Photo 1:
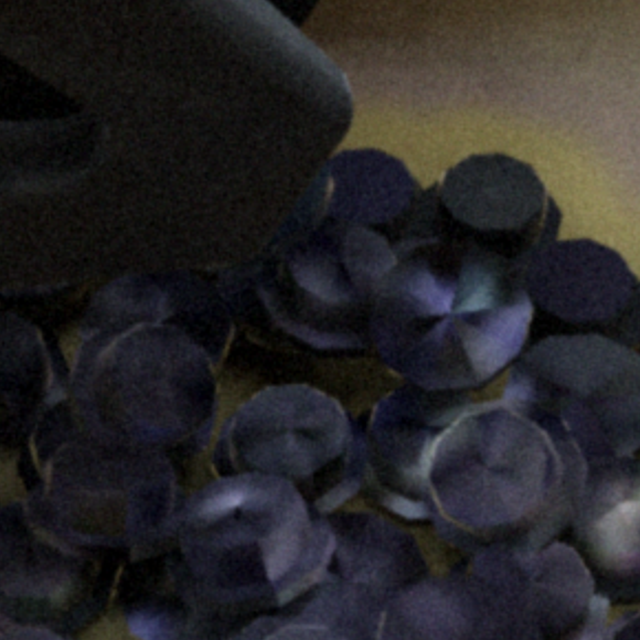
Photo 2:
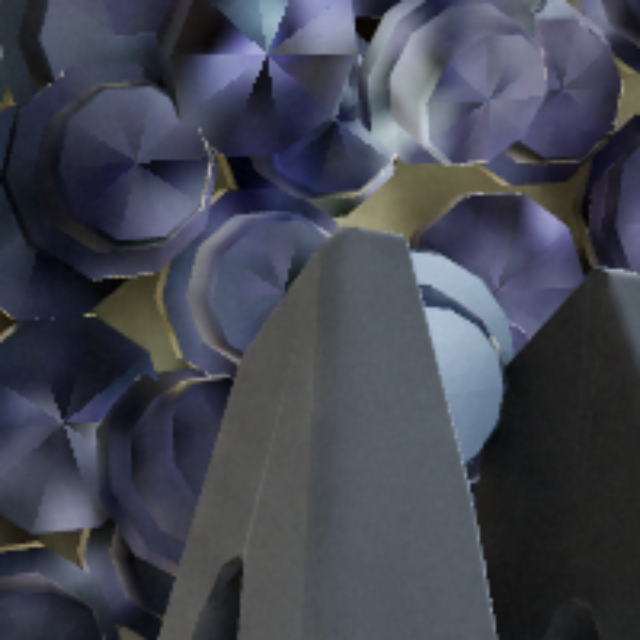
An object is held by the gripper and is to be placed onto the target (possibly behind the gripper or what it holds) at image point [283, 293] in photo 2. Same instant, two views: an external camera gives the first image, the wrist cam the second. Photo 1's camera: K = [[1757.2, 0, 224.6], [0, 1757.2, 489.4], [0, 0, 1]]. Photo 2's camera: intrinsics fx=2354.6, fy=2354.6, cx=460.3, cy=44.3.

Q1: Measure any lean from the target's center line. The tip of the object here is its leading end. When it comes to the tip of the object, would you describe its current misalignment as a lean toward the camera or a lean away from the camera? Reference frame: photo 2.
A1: Away

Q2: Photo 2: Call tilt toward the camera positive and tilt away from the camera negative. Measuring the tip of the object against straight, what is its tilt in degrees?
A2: -4°

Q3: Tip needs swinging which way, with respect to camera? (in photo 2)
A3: Toward the camera.

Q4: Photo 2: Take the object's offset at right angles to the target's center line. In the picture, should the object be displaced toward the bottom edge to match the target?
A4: No

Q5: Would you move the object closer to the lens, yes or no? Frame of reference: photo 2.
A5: No

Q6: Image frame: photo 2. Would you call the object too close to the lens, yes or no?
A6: Yes

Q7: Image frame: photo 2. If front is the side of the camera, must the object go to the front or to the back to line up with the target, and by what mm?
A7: To the back, 3 mm.

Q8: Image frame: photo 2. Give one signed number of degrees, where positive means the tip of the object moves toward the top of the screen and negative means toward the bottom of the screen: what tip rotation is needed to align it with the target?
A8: -11
